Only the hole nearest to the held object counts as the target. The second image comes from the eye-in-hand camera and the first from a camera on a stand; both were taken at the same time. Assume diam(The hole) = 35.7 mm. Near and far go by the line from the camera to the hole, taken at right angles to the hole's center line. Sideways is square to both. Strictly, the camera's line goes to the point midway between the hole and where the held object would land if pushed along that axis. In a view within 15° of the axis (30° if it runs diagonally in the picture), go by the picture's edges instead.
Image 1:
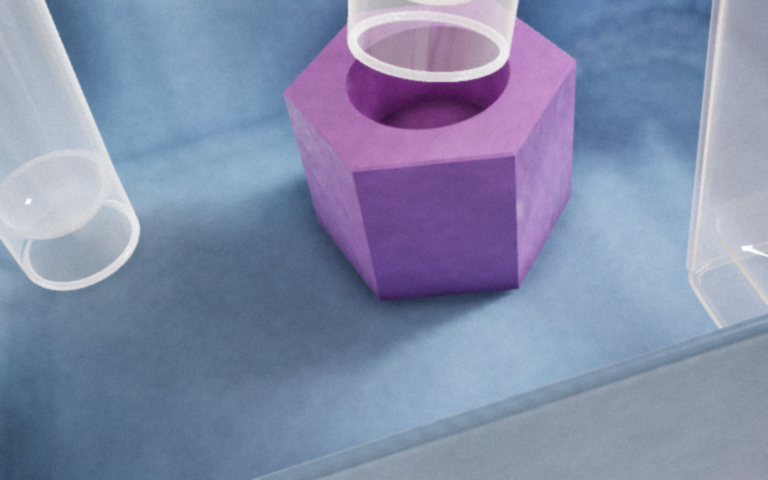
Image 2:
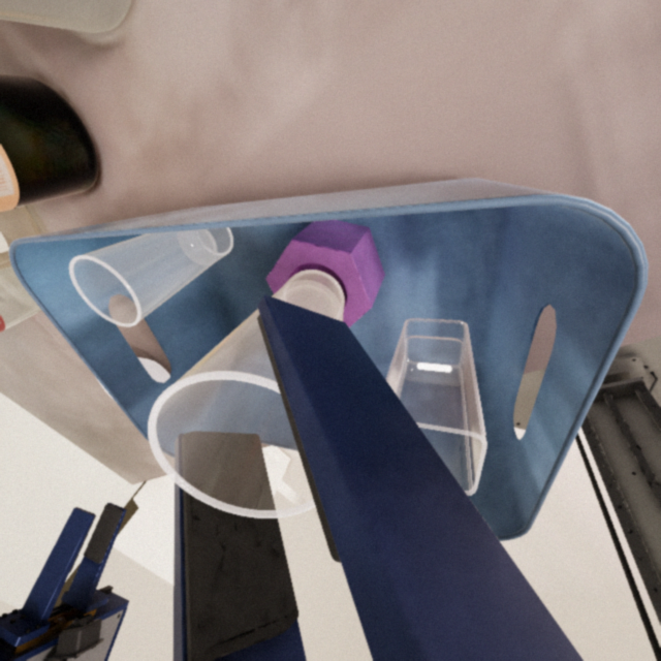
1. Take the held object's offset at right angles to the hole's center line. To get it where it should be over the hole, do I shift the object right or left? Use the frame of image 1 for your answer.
left
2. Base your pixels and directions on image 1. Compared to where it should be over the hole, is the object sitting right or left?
right
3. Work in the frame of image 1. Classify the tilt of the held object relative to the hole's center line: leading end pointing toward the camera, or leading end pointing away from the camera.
Toward
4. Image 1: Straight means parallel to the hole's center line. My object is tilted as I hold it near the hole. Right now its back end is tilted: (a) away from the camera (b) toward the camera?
a
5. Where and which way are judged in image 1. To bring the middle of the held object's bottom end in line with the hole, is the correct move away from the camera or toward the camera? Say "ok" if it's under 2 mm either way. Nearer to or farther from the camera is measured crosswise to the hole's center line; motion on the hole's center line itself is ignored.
ok
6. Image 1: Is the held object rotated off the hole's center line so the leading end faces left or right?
Left
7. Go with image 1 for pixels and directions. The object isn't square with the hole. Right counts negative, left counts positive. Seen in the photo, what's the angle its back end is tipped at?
-11°
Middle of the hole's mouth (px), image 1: [427, 74]
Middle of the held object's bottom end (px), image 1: [428, 49]
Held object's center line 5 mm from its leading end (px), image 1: [430, 26]
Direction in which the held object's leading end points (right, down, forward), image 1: [-0.06, 0.81, 0.58]
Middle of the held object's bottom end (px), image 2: [313, 299]
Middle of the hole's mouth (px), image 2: [316, 293]
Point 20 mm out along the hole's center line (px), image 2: [302, 311]
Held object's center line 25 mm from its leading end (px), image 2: [305, 318]
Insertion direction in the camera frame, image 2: [0.31, -0.57, 0.76]
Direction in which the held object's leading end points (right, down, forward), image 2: [0.11, -0.43, 0.89]
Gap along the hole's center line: 6.8 mm
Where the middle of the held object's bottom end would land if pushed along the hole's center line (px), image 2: [317, 293]
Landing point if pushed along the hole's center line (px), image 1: [430, 75]
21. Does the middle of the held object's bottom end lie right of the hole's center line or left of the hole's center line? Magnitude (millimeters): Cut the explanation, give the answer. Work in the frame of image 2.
0.9 mm right
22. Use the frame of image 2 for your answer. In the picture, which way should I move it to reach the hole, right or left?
left
